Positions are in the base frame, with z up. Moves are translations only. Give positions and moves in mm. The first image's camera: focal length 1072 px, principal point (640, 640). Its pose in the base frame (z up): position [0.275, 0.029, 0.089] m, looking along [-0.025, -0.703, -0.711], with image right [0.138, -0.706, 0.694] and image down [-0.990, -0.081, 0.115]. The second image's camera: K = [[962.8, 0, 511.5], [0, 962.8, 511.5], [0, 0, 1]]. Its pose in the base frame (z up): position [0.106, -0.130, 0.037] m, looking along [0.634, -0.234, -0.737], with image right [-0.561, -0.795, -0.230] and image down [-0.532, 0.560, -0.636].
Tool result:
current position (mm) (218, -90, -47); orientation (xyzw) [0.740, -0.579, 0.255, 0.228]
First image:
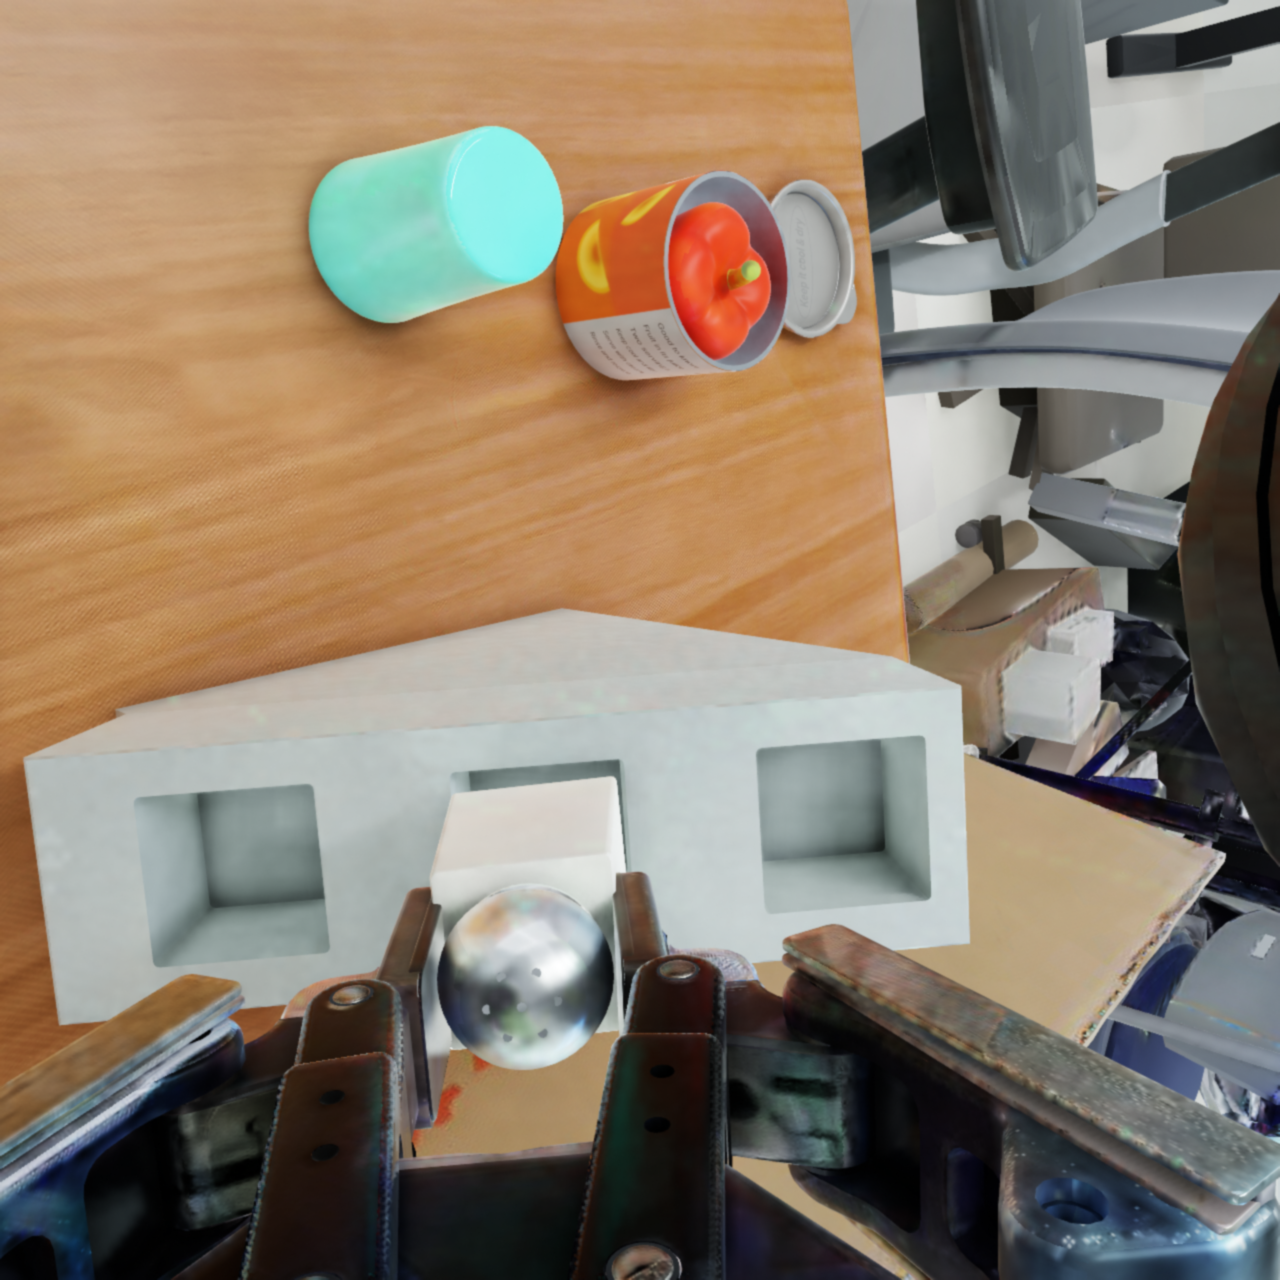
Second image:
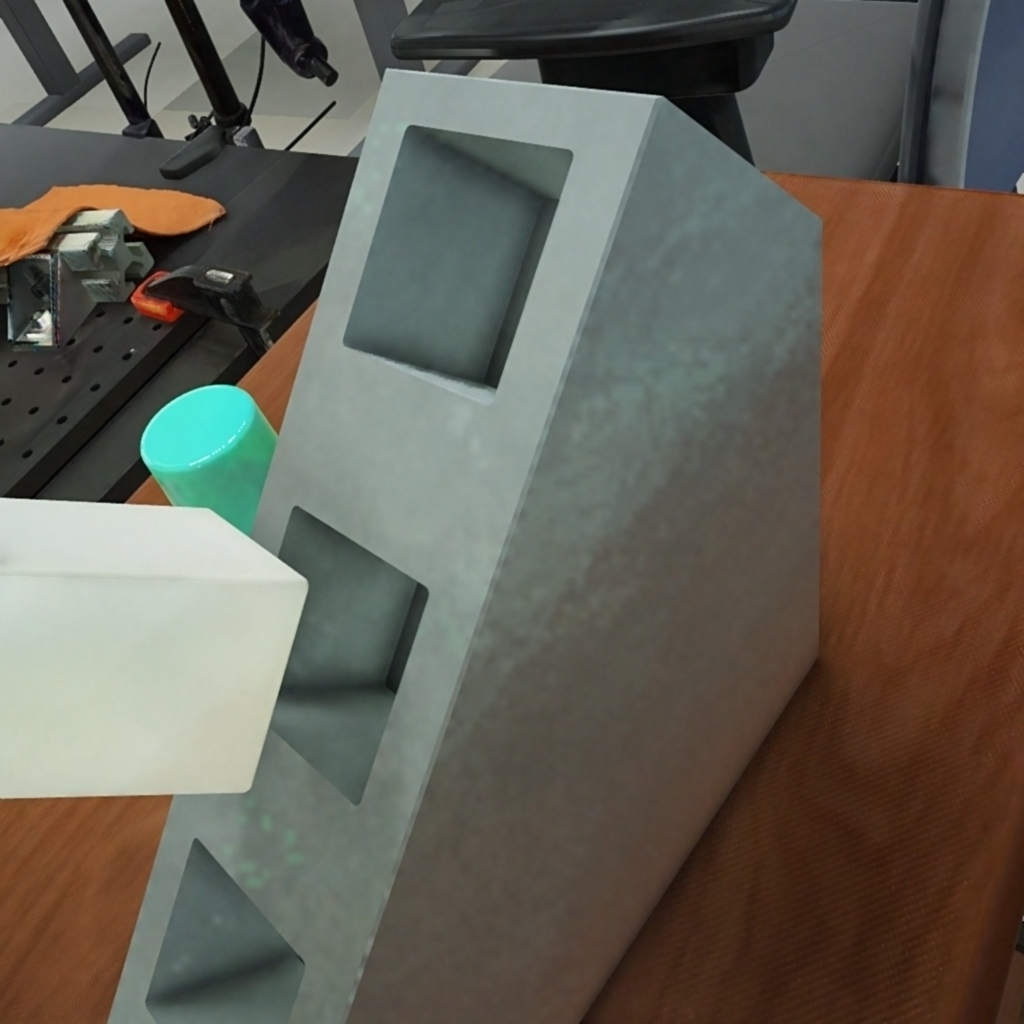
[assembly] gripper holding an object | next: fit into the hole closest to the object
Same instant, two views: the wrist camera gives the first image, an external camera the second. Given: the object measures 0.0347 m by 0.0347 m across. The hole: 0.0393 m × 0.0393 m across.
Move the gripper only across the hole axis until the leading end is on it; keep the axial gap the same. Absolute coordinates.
(216, -90, -47)
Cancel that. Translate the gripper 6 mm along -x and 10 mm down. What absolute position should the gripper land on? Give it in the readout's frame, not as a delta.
(212, -90, -57)
